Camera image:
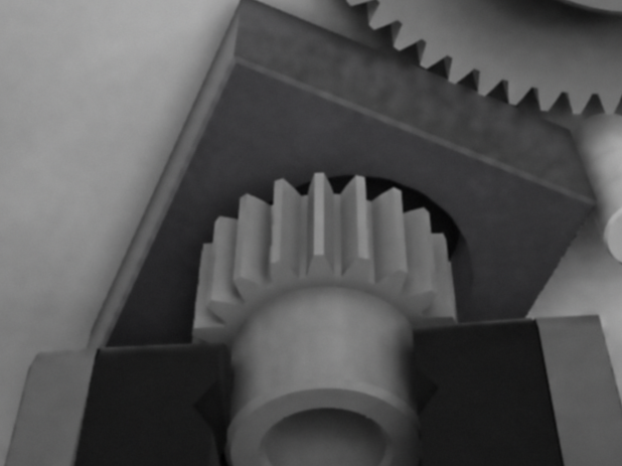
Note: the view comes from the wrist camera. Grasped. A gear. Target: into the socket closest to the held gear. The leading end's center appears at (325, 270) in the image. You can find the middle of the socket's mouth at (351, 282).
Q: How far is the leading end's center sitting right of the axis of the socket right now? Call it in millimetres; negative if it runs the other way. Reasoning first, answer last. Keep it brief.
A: Leading end at (325, 270), socket at (351, 282)
Gap along the axis ≈ 8.6 mm
Pushed straight in, it lands at (325, 220)
Its miss has a component of 24.4 px left
Scale that way ≈ 10.21 px/mm
Offset = 24.4 / 10.21 = 2.4 mm
Answer: -2.4
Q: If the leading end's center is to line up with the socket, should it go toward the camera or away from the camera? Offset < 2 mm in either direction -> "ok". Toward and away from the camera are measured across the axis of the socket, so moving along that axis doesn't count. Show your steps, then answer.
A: Leading end at (325, 270), socket at (351, 282)
Gap along the axis ≈ 8.6 mm
Pushed straight in, it lands at (325, 220)
Its miss has a component of 62.0 px toward the camera
Scale that way ≈ 8.66 px/mm
Offset = 62.0 / 8.66 = 7.2 mm
Answer: Away
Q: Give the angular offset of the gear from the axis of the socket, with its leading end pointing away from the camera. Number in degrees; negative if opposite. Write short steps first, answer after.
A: If it were straight, the gear would be seen about 34° from end-on
It's seen about 43° from end-on
Its tail end leans 43 - 34 = 9° away from the camera, so its leading end points toward the camera
Answer: -9
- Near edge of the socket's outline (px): (349, 174)
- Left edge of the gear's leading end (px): (200, 273)
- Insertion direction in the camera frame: [-0.04, -0.43, 0.90]
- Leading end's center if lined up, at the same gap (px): (353, 334)
